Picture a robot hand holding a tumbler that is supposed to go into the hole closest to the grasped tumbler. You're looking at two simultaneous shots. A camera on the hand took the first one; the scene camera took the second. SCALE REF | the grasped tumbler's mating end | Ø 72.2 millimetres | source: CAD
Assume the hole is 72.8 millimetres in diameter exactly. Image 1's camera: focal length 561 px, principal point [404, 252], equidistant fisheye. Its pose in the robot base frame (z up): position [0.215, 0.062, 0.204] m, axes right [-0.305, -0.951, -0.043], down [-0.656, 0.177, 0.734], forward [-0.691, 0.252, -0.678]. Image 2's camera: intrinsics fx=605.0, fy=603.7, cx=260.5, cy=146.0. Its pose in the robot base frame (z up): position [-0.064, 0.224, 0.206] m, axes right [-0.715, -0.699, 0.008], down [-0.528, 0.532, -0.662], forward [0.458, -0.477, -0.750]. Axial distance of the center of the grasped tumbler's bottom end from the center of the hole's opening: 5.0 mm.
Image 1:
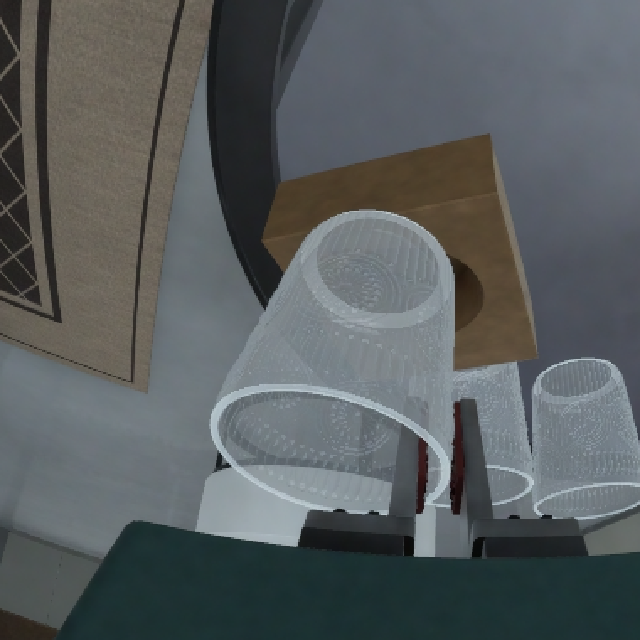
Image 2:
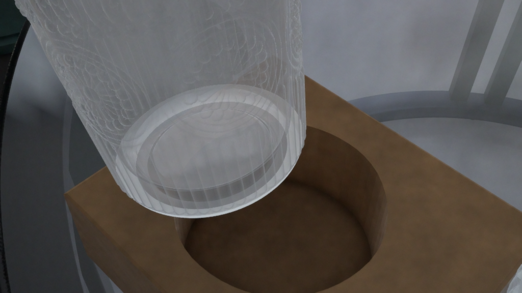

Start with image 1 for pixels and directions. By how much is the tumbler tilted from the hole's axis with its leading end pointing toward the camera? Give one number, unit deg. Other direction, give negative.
-8
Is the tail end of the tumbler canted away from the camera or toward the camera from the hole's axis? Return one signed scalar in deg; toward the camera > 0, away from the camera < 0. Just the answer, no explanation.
8
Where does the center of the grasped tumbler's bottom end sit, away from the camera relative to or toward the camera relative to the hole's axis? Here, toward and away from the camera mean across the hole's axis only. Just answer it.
Toward
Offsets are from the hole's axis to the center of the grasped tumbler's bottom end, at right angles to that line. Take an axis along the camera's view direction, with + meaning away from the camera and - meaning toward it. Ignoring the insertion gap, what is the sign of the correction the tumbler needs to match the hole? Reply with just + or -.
+
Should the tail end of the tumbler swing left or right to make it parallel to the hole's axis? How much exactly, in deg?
Right, 6°
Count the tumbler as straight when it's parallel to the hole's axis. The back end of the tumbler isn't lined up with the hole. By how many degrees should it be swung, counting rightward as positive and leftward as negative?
+6°
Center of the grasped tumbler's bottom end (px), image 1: [376, 269]
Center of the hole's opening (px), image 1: [407, 299]
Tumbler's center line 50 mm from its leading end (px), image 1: [354, 355]
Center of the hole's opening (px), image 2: [280, 199]
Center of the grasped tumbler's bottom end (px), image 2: [211, 150]
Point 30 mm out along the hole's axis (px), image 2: [283, 140]
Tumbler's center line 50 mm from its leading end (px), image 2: [177, 30]
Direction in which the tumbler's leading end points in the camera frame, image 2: [0.14, 0.72, 0.68]
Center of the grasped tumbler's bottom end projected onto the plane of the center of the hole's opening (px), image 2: [211, 159]
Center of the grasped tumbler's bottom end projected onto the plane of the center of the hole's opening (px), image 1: [377, 260]
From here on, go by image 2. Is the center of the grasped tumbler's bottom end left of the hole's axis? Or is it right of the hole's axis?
Left
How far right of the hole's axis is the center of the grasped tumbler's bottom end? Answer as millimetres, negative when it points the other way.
-23.7
